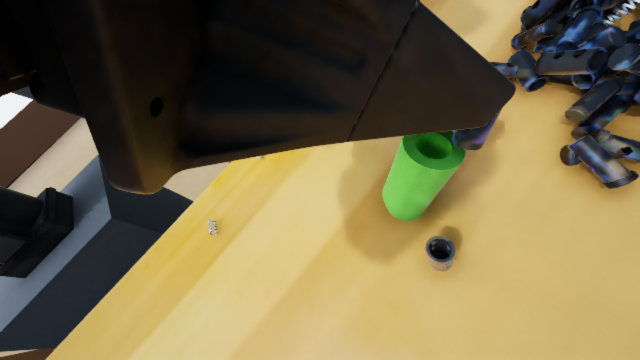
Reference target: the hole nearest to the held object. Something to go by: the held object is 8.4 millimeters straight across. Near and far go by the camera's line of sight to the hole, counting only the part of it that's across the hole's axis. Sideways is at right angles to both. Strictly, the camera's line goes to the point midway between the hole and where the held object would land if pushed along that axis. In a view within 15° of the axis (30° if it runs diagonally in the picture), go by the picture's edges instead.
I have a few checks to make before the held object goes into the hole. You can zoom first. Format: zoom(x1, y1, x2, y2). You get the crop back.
zoom(380, 70, 550, 240)
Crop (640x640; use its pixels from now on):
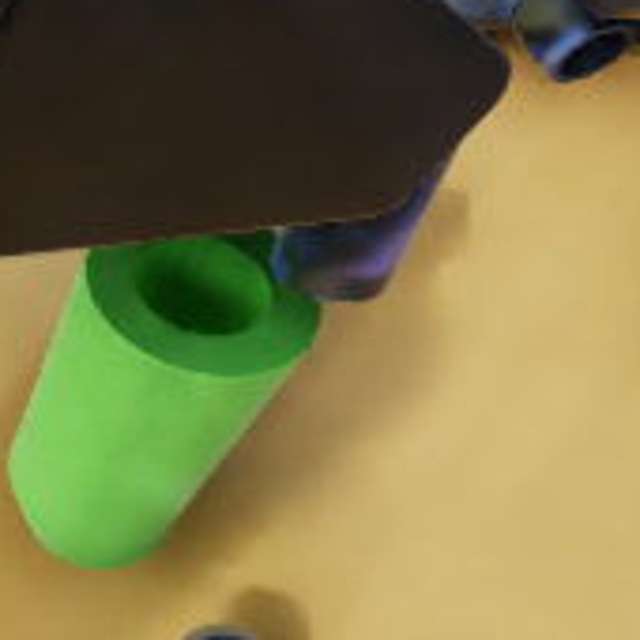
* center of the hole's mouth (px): (201, 283)
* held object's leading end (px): (325, 275)
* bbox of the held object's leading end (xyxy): [268, 248, 385, 306]
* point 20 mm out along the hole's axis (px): (316, 79)
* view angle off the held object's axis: 61 degrees
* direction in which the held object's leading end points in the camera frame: [0.03, 0.74, 0.67]
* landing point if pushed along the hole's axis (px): (310, 295)
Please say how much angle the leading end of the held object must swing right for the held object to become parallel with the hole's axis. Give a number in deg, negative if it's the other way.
-9
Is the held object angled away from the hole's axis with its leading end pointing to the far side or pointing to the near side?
near side
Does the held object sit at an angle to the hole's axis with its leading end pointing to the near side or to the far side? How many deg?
13 degrees to the near side
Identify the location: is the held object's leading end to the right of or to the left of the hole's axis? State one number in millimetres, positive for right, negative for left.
8
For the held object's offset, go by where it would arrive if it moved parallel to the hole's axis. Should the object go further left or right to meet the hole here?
left
